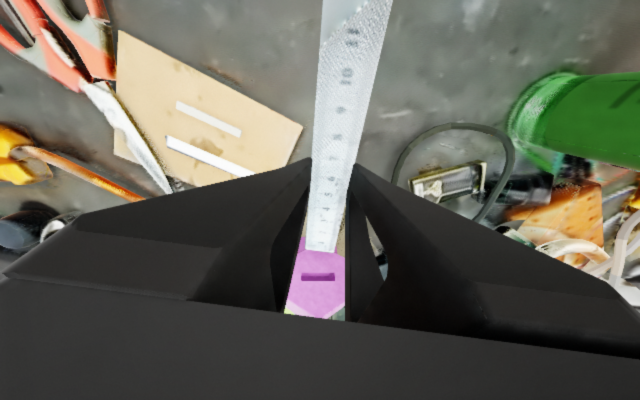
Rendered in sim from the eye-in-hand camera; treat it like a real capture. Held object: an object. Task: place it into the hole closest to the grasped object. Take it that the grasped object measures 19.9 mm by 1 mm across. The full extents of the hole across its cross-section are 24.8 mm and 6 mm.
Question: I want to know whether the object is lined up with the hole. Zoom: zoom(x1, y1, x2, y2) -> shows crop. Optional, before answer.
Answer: zoom(270, 160, 420, 310)
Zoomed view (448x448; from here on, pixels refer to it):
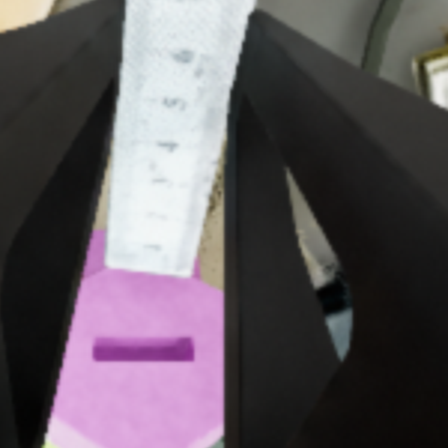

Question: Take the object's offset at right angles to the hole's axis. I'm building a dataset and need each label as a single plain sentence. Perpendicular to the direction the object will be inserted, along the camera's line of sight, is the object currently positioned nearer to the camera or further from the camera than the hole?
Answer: It is positioned further from the camera.

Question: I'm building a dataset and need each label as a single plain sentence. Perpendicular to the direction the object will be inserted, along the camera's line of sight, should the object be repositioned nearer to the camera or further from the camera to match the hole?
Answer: It should be repositioned nearer to the camera.

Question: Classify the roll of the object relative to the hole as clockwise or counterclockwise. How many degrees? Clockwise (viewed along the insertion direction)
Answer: clockwise, 7 deg

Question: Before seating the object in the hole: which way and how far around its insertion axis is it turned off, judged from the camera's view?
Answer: clockwise 7°

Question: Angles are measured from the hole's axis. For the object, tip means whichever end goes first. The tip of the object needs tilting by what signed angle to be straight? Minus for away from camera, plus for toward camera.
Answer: -9°

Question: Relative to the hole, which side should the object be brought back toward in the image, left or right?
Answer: Right

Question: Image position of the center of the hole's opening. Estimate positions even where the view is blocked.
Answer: [143, 348]

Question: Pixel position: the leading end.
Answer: [146, 272]

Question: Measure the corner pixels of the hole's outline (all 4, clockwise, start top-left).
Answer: [93, 336], [193, 336], [195, 361], [92, 361]

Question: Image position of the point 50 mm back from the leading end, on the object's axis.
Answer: [173, 104]

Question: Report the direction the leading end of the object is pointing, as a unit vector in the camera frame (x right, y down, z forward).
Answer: [-0.09, 0.74, 0.66]

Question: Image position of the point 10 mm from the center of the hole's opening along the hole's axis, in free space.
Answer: [147, 334]

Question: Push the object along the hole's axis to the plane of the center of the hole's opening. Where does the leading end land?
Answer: [140, 310]

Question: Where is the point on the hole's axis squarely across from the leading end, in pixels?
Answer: [151, 315]

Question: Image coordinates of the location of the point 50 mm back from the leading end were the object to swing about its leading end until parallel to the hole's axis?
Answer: [171, 138]

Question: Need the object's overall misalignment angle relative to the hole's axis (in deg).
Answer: 9 deg
